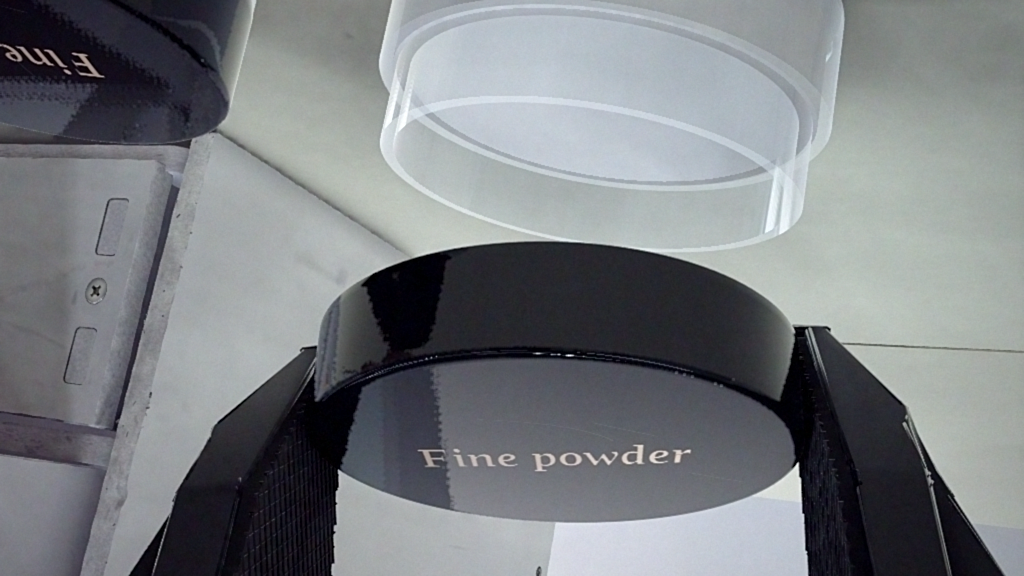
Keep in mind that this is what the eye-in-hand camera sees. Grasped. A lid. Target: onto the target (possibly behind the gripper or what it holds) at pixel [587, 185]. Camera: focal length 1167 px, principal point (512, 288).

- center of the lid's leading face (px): (556, 356)
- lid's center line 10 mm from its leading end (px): (553, 441)
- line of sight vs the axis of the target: 71 degrees
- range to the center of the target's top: 13.3 cm
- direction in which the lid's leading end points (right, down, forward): [0.05, -0.89, 0.46]
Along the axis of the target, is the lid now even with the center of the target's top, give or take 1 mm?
no
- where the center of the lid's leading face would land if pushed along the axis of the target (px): (585, 188)
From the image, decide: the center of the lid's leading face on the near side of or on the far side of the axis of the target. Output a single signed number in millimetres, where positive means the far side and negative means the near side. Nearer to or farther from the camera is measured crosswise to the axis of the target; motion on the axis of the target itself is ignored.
1.1
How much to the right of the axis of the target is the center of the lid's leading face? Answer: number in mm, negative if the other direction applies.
-0.2
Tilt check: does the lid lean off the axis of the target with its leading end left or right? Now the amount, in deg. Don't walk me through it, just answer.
7 degrees left
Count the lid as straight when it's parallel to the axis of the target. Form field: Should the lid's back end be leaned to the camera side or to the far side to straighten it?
The back end should be leaned 14° to the far side.
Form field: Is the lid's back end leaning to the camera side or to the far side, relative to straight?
The back end leans 14° to the camera side.
